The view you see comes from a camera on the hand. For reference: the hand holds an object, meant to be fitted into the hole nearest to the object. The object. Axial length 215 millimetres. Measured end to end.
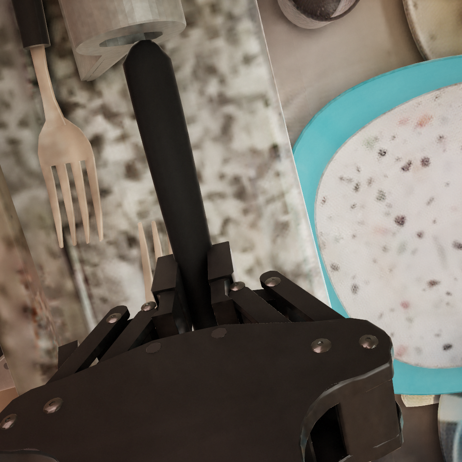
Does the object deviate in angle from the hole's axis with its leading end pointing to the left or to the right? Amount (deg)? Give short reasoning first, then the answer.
Leading end at (142, 45)
50 mm back along its center line: (178, 190)
If it were straight, that would be at (181, 191)
The difference has a component of 2.7 px to the left
At about 2.99 px/mm, that's 2.7 / 2.99 = 0.9 mm
Its tail end leans asin(0.9 / 50) = 1° that way, so its leading end points to the right
So: Right, 1 deg
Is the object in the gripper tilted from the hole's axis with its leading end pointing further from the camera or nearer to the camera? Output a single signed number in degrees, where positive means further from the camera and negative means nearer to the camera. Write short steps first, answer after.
If it were straight, the object would be seen about 79° from end-on
It's seen about 65° from end-on
Its tail end leans 79 - 65 = 14° nearer to the camera, so its leading end points further from the camera
So: 14
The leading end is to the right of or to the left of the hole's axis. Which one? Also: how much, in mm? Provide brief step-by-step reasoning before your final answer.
Leading end at (142, 45), hole at (131, 39)
Gap along the axis ≈ 1.8 mm
Pushed straight in, it lands at (141, 40)
Its miss has a component of 9.2 px to the right
Scale that way ≈ 3.07 px/mm
Offset = 9.2 / 3.07 = 3.0 mm
So: Right, 3.0 mm
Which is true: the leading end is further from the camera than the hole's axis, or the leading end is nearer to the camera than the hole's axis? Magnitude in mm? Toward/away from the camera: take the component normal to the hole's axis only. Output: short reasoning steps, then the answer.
Leading end at (142, 45), hole at (131, 39)
Gap along the axis ≈ 1.8 mm
Pushed straight in, it lands at (141, 40)
Its miss has a component of 2.9 px further from the camera
Scale that way ≈ 0.67 px/mm
Offset = 2.9 / 0.67 = 4.3 mm
So: Further, 4.3 mm
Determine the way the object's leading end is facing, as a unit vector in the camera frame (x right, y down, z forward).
[-0.24, -0.97, 0.07]
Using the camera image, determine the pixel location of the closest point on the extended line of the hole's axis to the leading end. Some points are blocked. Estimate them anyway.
(133, 45)
